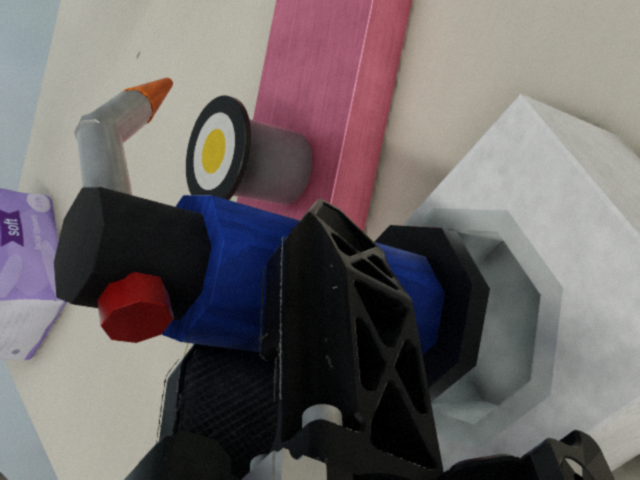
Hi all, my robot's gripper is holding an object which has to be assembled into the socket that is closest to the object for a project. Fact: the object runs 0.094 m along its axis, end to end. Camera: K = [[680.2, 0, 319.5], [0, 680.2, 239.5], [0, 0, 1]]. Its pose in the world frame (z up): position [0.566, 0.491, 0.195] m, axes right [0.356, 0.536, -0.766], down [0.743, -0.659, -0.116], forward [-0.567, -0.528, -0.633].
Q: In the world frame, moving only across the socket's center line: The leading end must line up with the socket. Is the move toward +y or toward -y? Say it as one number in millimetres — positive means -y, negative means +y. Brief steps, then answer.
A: Move toward the bottom of the picture ≈ 1.4 mm, along [0.77, -0.64, 0.00]
Move further from the camera ≈ -10.6 mm, along [-0.64, -0.77, 0.00]
y: 1.4 × -0.64 + -10.6 × -0.77 = 7.3 mm
So: -7.3
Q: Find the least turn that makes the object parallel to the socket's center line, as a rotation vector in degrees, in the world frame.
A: [3, 5, 0]
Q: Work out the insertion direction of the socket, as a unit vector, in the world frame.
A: [0.00, 0.00, -1.00]
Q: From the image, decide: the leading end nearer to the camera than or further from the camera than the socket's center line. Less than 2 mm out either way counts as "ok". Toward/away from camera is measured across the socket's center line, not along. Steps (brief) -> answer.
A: Leading end at [415, 313], socket at [454, 321]
Gap along the axis ≈ 3.4 mm
Pushed straight in, it lands at [424, 314]
Its miss has a component of 30.5 px further from the camera
Scale that way ≈ 2.88 px/mm
Offset = 30.5 / 2.88 = 10.6 mm
So: Further
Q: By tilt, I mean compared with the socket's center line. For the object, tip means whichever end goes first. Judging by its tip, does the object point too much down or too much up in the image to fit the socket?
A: down
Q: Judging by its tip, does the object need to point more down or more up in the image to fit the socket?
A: up
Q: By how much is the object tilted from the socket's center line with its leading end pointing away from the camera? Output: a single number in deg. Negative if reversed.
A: -1
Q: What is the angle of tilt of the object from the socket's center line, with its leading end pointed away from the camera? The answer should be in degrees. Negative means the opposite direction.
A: -1
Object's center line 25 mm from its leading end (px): [348, 299]
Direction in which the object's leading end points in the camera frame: [0.76, 0.21, 0.61]
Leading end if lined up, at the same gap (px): [446, 321]
